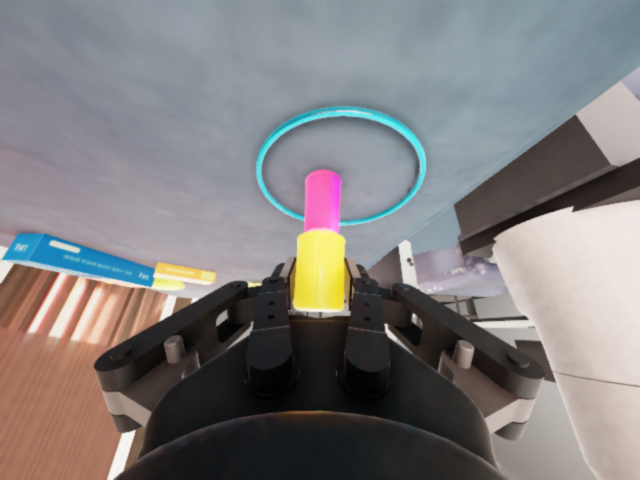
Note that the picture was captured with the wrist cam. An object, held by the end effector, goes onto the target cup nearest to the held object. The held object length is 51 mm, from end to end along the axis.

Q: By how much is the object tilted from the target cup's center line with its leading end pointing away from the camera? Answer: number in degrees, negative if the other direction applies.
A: -1

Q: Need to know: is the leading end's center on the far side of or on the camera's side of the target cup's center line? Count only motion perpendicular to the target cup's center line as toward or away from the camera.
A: Camera's side

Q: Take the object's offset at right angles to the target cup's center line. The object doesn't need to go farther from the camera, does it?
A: Yes, it does.
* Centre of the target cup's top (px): x=321, y=236
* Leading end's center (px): x=321, y=240
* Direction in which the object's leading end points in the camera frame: [0.04, -0.92, 0.39]
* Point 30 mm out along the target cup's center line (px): x=320, y=272
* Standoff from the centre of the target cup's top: 6.1 mm
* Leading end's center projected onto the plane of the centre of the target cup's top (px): x=321, y=233
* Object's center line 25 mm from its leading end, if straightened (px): x=320, y=272
